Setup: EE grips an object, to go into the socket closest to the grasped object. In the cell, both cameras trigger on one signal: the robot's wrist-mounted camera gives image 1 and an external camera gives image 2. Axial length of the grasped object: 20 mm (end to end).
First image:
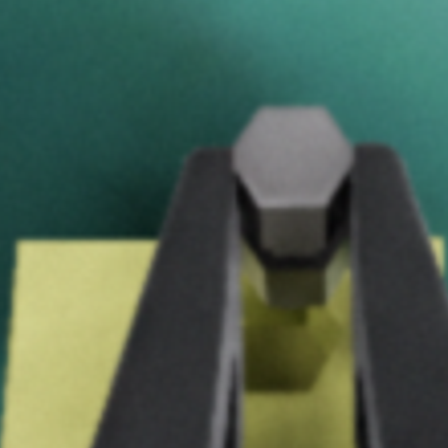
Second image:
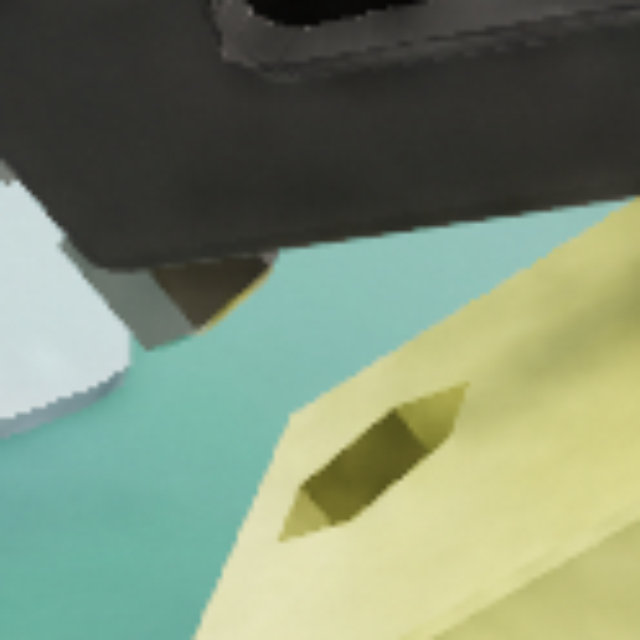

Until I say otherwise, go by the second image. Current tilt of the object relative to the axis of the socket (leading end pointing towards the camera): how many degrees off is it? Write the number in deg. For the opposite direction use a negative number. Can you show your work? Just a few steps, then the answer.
Leading end at [224, 298]
10 mm back along its center line: [105, 155]
If it were straight, that would be at [106, 153]
The difference has a component of 0.2 px nearer to the camera
At about 2.79 px/mm, that's 0.2 / 2.79 = 0.1 mm
Its rear end leans asin(0.1 / 10) = 1° that way, so its leading end points further from the camera
Answer: -1
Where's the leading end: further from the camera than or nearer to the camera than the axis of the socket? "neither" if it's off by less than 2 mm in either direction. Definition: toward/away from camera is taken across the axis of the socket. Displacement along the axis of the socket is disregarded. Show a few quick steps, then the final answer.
The second image: leading end at [224, 298], socket at [372, 462]
The first image: leading end at [296, 264], socket at [273, 333]
Let g be the gap along the axis, d the offset away from the second image's camera, and s the offset to the right in the second image
s ≈ -0.6 mm
In the second image it looks 11.7 mm out along the axis: 0.96 g + 0.28 d = 11.7
In the first image it looks 2.2 mm across the axis (right is positive): 0.92 d + 0.39 s = 2.2
Solving: g = 11.4 mm, d = 2.6 mm
Answer: Further
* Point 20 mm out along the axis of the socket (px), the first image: [269, 240]
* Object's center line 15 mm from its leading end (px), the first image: [293, 183]
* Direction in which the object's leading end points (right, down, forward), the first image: [0.00, 0.46, 0.89]
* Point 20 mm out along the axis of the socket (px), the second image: [138, 172]
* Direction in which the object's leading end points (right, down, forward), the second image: [0.61, 0.75, 0.25]
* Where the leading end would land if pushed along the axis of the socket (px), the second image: [354, 459]
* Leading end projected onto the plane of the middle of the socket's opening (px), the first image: [296, 315]
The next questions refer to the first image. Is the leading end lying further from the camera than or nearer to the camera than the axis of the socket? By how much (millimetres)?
1.7 mm further
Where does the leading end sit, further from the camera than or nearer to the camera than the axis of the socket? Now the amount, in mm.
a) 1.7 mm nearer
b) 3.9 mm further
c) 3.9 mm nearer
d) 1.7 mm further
d
